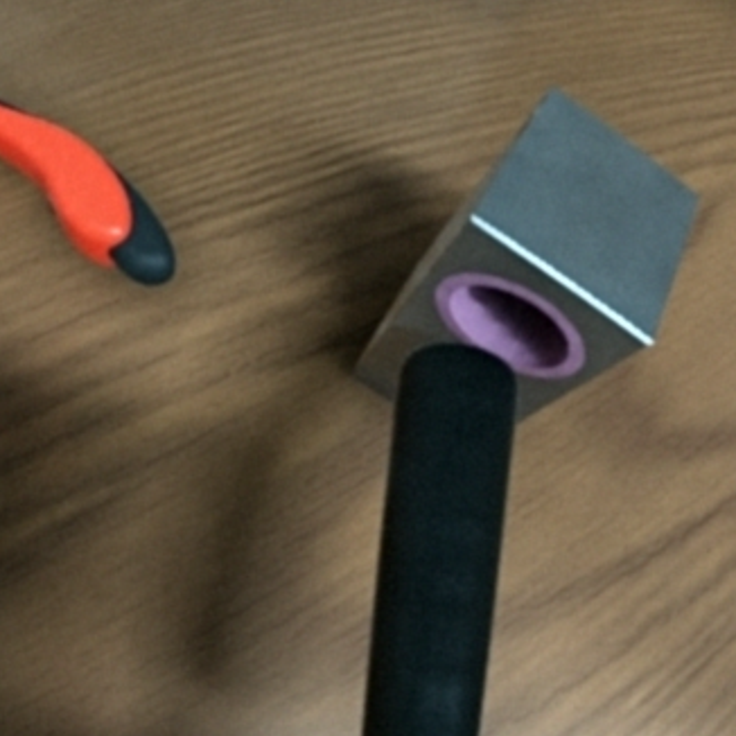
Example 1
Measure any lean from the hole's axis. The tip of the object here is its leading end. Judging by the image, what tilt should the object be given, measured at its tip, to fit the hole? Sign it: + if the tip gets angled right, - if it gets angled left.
18°
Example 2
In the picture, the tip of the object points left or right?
left
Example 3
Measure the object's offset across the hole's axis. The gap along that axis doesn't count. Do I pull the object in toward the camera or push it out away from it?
Pull it in toward the camera, 3 mm.
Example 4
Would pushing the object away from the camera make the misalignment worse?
Yes
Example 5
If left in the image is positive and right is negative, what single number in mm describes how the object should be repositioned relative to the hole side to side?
-5 mm
